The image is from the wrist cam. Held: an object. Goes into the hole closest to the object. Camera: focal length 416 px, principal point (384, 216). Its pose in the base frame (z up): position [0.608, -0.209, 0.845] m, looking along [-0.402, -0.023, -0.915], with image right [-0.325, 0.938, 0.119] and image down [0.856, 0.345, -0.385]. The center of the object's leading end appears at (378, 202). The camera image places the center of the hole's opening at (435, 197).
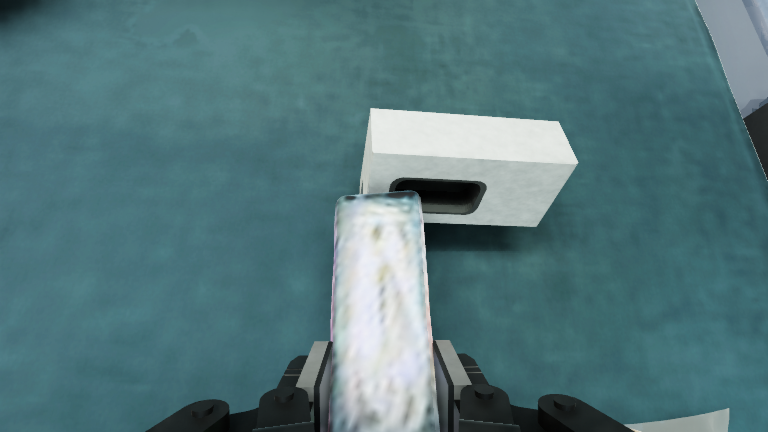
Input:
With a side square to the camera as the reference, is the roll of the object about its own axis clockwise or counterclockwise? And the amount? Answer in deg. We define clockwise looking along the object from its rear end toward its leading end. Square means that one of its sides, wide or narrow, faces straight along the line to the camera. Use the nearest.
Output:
counterclockwise, 5.8°
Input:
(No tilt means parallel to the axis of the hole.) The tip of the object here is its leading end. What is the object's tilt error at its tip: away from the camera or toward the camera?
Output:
The tip is off by 2.6° toward the camera.
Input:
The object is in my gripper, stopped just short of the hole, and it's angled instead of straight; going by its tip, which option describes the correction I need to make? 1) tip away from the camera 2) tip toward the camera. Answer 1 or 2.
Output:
1
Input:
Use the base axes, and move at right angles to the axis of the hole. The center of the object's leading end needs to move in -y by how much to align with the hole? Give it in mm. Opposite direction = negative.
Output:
-24.3
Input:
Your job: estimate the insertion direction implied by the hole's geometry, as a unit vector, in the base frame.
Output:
[-0.90, -0.32, -0.28]
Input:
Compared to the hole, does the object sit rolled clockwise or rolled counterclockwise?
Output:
counterclockwise
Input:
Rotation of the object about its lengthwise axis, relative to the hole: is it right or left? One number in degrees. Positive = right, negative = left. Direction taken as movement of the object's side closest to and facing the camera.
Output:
-13.0
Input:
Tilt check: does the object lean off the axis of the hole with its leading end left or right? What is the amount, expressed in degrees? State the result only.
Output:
right, 1.1°
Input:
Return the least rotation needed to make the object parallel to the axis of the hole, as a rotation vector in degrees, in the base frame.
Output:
[1, -3, 0]
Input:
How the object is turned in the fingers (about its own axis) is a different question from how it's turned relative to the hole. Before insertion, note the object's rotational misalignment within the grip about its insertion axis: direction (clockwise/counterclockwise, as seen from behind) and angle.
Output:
Counterclockwise, 6.8°
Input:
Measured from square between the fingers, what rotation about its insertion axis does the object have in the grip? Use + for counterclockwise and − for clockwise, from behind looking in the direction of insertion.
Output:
6.8°
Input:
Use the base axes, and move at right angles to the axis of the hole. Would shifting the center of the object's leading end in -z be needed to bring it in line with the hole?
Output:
no
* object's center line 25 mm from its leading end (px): (379, 248)
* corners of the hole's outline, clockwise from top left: (397, 179), (483, 183), (470, 213), (390, 210)
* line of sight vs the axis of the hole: 49.3°
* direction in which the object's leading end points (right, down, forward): [-0.03, -0.81, 0.59]
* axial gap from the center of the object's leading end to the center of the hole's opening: 1.4 mm
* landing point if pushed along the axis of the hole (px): (378, 199)
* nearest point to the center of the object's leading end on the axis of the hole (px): (436, 199)
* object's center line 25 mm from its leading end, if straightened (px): (380, 247)
